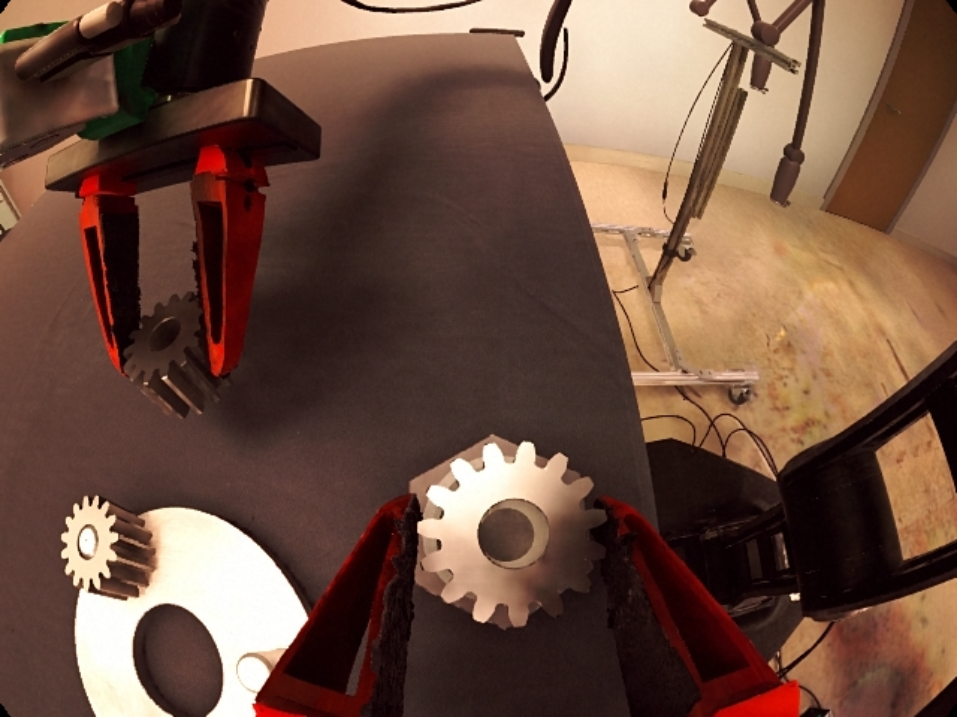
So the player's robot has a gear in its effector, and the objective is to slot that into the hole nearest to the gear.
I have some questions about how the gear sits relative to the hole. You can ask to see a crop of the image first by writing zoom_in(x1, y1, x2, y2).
zoom_in(360, 430, 630, 700)
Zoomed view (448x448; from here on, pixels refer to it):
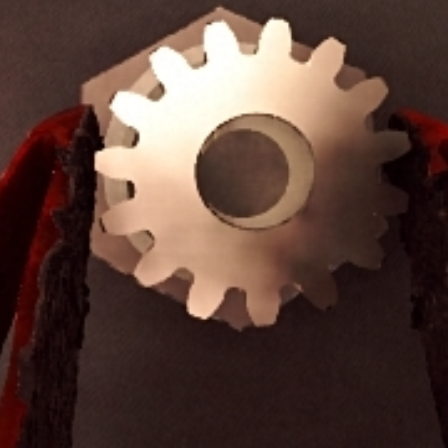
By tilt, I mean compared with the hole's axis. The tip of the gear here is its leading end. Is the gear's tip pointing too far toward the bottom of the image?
No
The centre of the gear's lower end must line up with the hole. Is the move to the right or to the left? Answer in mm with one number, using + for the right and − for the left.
-0.6
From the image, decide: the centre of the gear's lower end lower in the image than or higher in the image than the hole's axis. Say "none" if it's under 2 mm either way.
lower
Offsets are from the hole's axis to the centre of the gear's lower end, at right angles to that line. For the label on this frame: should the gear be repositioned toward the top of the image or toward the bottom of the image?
Top
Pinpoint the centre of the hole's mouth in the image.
(231, 160)
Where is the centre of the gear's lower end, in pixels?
(243, 173)
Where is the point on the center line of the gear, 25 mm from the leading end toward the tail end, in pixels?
(256, 171)
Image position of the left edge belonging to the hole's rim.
(119, 158)
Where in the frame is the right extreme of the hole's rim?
(341, 156)
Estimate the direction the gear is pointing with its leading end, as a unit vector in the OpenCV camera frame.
[0.00, 0.43, 0.90]
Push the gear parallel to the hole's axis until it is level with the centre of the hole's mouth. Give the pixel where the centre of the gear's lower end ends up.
(234, 191)
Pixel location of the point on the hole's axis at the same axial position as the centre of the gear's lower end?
(239, 137)
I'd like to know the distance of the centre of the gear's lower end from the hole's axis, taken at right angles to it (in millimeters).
6.4 mm
